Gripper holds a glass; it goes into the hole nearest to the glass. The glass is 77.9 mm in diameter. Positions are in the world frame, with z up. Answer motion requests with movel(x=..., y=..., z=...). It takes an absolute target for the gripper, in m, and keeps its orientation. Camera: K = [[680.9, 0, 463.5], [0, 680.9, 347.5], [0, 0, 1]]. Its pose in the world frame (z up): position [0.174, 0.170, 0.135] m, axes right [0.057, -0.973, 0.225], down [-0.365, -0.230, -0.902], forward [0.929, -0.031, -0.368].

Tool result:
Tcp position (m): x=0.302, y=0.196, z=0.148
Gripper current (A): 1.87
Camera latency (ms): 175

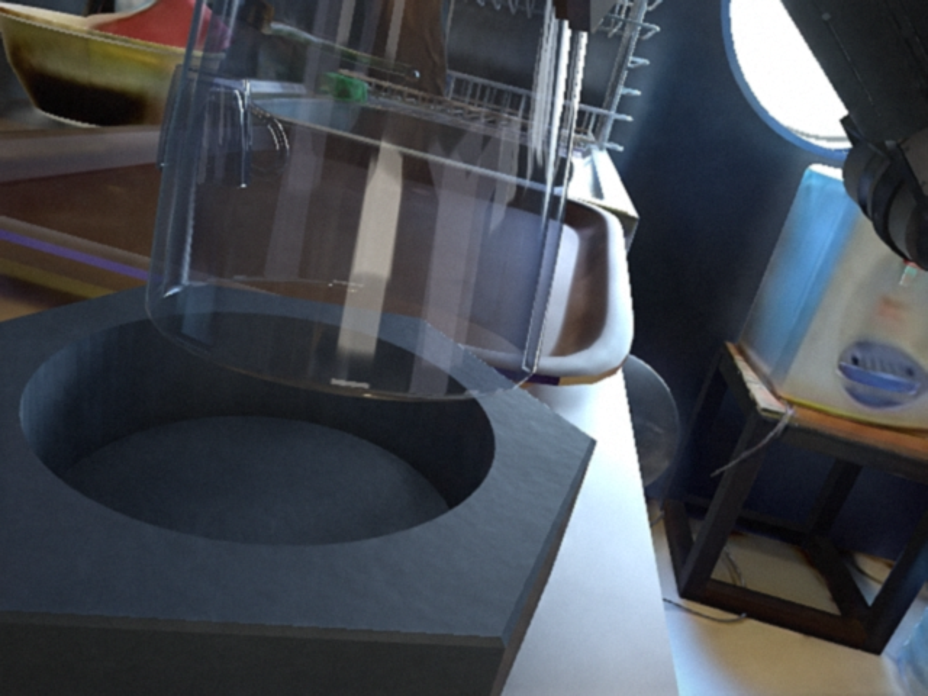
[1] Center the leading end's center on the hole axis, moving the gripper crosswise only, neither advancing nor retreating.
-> movel(x=0.282, y=0.203, z=0.148)
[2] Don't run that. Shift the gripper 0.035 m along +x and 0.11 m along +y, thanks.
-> movel(x=0.337, y=0.306, z=0.148)
